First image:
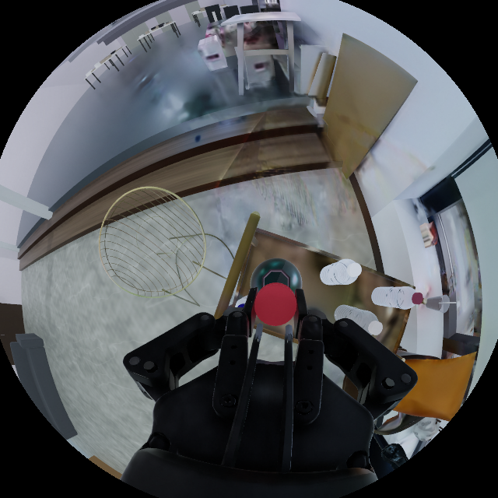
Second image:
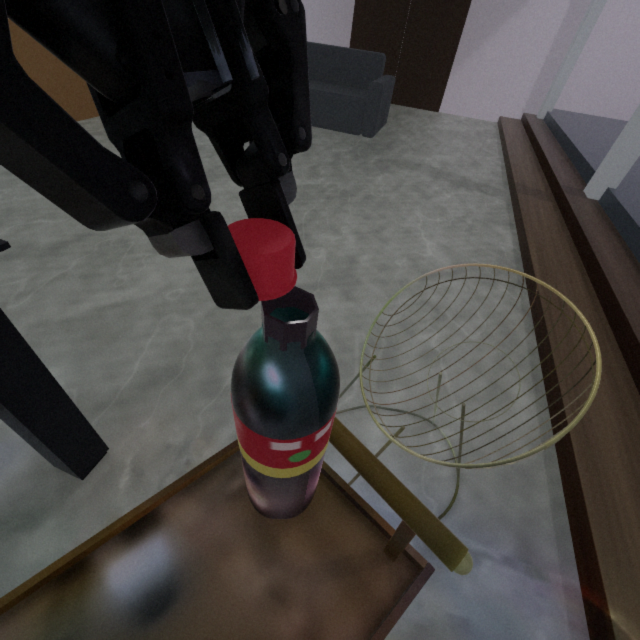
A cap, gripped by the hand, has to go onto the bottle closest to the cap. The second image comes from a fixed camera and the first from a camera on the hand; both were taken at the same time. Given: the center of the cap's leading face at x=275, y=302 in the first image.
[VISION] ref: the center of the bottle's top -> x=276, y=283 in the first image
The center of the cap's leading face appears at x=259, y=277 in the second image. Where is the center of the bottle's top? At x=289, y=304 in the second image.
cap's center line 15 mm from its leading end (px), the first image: x=275, y=304
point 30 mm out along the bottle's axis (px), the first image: x=275, y=282
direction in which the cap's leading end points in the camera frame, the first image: [0.15, 0.20, 0.97]
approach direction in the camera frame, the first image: [0.16, 0.19, 0.97]
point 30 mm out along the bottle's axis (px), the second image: x=292, y=244
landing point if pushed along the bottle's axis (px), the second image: x=260, y=290
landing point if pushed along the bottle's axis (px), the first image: x=275, y=301
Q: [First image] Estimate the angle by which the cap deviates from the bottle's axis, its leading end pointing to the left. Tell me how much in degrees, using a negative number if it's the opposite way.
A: +1
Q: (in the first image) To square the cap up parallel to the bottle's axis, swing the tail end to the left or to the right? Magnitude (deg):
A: left, 1°
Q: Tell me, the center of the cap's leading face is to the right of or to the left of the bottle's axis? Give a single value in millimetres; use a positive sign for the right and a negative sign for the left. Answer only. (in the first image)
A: -0.4
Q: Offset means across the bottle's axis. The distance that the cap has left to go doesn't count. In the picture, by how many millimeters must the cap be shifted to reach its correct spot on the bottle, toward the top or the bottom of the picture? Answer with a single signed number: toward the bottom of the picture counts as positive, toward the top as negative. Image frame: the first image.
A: -16.0 mm
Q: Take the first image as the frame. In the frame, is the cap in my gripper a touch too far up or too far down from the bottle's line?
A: down
